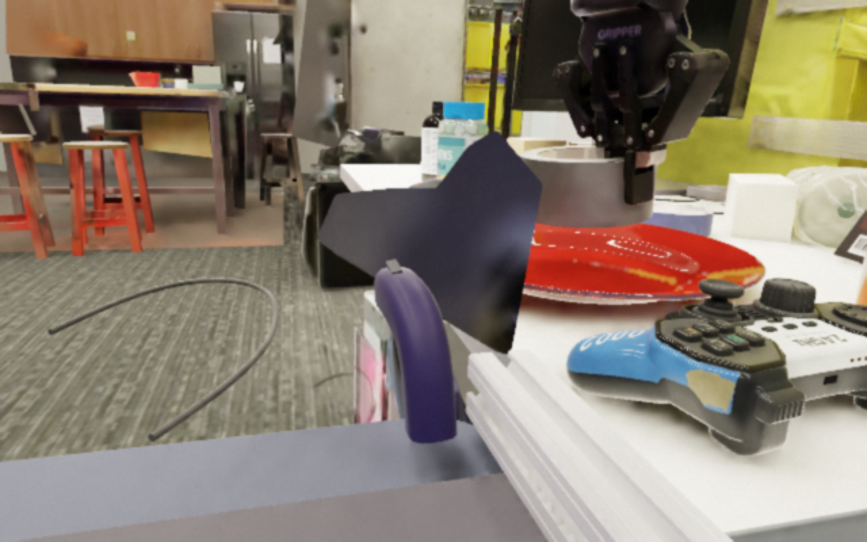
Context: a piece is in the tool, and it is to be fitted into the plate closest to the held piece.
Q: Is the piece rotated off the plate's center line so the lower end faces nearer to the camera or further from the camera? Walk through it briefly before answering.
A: If it were straight, the piece would be seen about 81° from end-on
It's seen about 77° from end-on
Its tail end leans 81 - 77 = 4° nearer to the camera, so its lower end points further from the camera
So: Further
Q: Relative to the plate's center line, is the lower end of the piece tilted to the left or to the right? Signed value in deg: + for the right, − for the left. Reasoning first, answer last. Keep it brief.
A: Lower end at (584, 212)
30 mm back along its center line: (585, 174)
If it were straight, that would be at (587, 174)
The difference has a component of 2.5 px to the left
At about 1.33 px/mm, that's 2.5 / 1.33 = 1.9 mm
Its tail end leans asin(1.9 / 30) = 4° that way, so its lower end points to the right
So: +4
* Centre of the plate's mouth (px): (580, 244)
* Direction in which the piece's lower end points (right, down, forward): [0.05, 0.95, 0.31]
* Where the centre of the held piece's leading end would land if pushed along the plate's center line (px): (581, 241)
